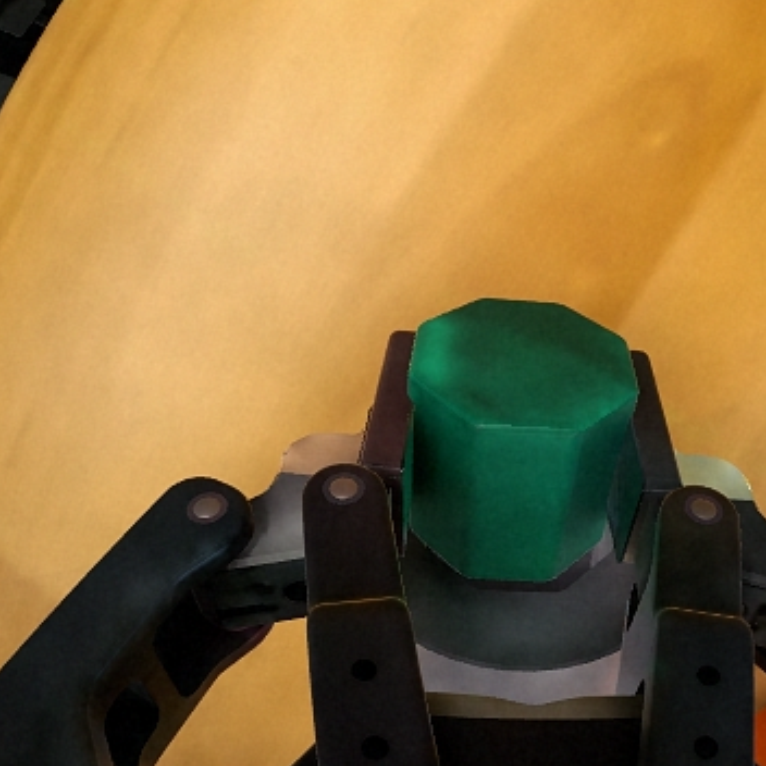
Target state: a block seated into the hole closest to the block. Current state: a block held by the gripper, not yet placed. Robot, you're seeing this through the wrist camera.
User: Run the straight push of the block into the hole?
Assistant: Not yet. Move the block 2 mm to the right and 2 mm further from the camera. Then slide it straight in.
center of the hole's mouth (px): [516, 517]
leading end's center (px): [506, 508]
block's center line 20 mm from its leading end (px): [515, 433]
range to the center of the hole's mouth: 15.0 cm
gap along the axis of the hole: 4 mm
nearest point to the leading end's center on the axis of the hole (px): [518, 503]
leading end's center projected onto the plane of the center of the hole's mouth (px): [505, 521]
